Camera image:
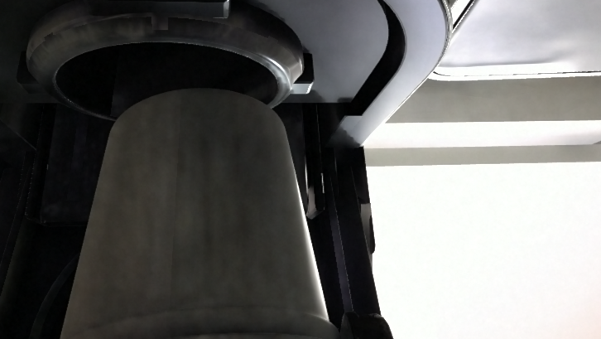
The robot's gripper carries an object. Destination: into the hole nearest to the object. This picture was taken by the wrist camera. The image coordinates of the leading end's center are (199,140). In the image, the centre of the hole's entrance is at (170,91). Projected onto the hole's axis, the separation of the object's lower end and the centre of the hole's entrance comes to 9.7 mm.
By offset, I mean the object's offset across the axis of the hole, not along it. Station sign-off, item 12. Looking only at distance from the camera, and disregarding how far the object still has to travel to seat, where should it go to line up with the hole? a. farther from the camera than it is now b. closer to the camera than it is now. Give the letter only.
b

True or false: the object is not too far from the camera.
False

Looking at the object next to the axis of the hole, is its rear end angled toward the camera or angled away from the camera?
Toward

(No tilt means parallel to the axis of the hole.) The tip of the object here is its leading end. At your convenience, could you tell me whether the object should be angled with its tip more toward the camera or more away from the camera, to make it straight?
Toward

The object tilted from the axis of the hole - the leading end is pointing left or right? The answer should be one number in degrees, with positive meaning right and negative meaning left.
-1

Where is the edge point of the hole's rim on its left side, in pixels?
(56,88)

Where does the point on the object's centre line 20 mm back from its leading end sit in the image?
(199,231)

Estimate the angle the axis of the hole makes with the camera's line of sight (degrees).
69°

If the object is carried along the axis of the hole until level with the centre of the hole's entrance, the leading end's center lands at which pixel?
(200,97)

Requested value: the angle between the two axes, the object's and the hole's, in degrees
17°
